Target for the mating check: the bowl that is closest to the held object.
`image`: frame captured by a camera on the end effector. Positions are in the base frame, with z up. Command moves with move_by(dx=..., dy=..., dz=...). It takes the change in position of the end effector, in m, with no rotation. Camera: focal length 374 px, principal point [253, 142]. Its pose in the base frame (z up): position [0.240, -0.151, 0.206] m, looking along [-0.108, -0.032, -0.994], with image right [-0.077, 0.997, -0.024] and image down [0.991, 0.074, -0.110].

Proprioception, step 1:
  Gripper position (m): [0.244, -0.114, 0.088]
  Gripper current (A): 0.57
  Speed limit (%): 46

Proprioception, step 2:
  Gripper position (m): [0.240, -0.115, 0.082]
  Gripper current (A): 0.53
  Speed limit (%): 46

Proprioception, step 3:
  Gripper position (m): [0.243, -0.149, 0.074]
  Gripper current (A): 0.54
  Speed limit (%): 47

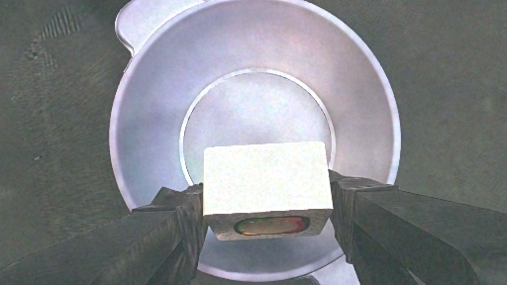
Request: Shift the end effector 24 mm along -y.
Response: move_by(dx=0.000, dy=-0.024, dz=0.000)

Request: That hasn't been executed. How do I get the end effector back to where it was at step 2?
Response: move_by(dx=-0.003, dy=0.034, dz=0.008)

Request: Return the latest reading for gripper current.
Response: 0.54 A

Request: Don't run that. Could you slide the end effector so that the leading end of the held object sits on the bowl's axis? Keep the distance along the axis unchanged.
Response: move_by(dx=-0.031, dy=-0.007, dz=0.000)
